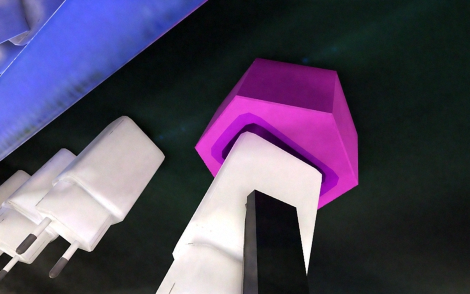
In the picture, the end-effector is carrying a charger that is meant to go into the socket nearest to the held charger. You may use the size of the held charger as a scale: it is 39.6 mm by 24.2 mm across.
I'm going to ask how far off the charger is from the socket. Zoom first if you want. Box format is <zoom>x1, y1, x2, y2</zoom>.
<zoom>140, 4, 430, 294</zoom>
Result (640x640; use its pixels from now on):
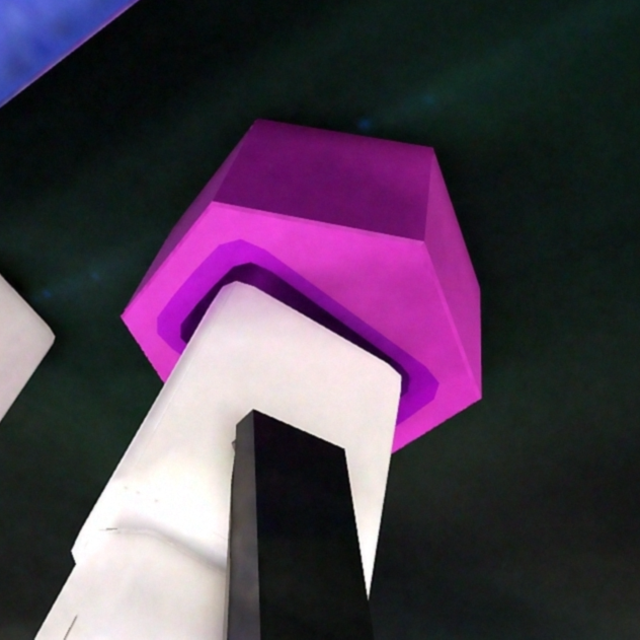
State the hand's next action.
Swing the charger's rear end 3° right and 4° away from the camera, pivoting on its leading end. Roll it 10° clockwise, as seen from its rear end. Shift the charger 2 mm away from the camera. Then slide it straight in.
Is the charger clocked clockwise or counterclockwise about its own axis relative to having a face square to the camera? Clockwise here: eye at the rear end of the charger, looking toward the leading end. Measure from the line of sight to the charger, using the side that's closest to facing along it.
Clockwise
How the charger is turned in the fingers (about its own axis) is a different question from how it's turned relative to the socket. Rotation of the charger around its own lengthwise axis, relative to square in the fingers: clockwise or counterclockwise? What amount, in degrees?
Counterclockwise, 8°
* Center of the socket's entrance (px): [292, 357]
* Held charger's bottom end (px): [292, 362]
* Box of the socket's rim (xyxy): [169, 251, 424, 445]
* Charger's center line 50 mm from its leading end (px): [216, 571]
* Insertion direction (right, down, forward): [0.27, -0.61, 0.74]
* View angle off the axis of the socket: 43°
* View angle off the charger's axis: 39°
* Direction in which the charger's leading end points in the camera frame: [0.31, -0.55, 0.78]
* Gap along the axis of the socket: 4 mm
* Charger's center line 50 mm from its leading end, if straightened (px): [228, 590]
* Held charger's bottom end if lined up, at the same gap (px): [288, 369]
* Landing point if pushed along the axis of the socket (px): [295, 350]
